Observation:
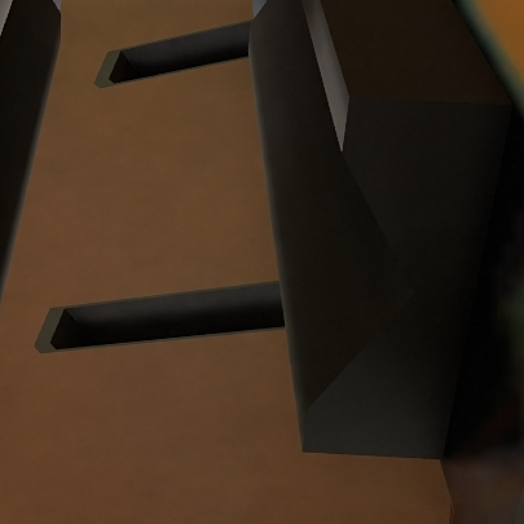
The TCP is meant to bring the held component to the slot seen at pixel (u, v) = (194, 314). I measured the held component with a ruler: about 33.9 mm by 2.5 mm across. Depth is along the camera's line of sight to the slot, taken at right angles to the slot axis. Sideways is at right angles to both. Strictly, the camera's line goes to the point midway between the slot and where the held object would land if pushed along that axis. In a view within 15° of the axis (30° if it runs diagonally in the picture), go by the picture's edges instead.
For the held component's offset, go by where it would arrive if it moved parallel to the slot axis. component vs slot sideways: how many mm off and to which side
14.2 mm, right

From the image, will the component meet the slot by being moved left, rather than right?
Yes

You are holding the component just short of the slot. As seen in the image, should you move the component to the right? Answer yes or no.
No

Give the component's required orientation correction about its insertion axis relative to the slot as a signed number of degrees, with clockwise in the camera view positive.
10°

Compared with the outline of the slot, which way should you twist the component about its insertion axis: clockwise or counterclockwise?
Twist it clockwise.

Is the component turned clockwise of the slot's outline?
No.

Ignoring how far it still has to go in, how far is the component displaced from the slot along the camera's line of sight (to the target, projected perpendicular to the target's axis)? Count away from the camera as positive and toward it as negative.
+10.3 mm

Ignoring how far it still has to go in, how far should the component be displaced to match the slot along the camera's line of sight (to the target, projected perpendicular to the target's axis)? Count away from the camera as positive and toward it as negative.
-10.3 mm

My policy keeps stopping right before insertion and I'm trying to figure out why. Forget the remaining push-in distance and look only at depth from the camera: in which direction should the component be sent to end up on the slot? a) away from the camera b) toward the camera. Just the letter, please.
b

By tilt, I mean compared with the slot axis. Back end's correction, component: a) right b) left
b

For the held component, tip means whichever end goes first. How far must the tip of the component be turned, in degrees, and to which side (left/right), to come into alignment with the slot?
29 degrees, right
